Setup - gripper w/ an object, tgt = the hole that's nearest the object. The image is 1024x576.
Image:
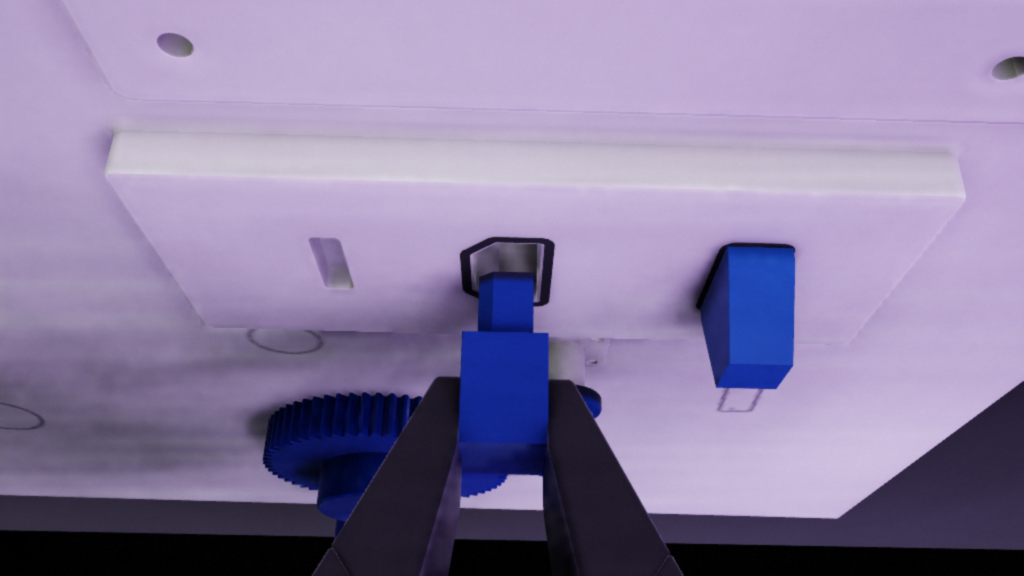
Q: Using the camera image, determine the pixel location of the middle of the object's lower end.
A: [505, 293]
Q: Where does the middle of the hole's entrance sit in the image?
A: [506, 273]
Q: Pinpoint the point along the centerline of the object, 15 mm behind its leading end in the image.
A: [503, 386]
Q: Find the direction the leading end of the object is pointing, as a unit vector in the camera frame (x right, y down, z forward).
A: [0.02, -0.92, 0.38]
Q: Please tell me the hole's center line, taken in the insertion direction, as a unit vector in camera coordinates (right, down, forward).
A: [0.03, -0.89, 0.46]
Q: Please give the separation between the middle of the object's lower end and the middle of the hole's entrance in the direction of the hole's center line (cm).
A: 0.34 cm
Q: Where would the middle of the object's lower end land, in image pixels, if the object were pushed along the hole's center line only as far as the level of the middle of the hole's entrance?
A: [506, 274]
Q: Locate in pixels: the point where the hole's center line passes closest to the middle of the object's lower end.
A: [505, 292]
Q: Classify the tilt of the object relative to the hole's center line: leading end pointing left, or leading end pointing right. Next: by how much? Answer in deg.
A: Left, 1 degree
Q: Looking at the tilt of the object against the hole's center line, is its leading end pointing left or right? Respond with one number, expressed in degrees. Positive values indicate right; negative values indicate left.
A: -1
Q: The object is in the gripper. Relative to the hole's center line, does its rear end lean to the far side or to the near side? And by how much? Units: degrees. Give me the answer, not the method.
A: Far side, 5 degrees
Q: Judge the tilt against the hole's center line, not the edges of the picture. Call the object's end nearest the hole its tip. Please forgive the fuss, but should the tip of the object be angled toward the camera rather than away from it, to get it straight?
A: No
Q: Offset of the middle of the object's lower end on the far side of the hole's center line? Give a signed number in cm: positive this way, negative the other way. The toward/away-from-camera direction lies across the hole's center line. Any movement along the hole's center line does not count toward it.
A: +0.02
